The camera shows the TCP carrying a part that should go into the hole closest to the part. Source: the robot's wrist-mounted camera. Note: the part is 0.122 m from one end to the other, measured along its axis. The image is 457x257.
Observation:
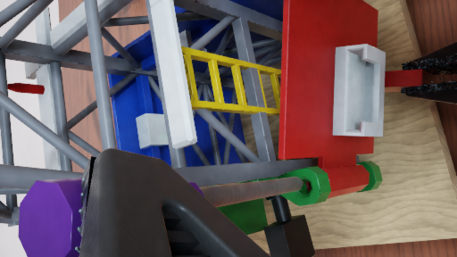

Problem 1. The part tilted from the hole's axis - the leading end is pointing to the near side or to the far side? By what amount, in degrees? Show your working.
If it were straight, the part would be seen about 31° from end-on
It's seen about 22° from end-on
Its tail end leans 31 - 22 = 9° to the near side, so its leading end points to the far side
Answer: 9 deg to the far side
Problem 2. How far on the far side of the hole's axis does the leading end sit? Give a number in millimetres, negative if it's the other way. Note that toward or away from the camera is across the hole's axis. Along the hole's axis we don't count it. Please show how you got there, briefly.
Leading end at [301, 182], hole at [302, 186]
Gap along the axis ≈ 3.6 mm
Pushed straight in, it lands at [305, 182]
Its miss has a component of 3.3 px to the near side
Scale that way ≈ 1.98 px/mm
Offset = 3.3 / 1.98 = 1.7 mm
Answer: -1.7
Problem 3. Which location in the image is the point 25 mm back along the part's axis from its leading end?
[276, 186]
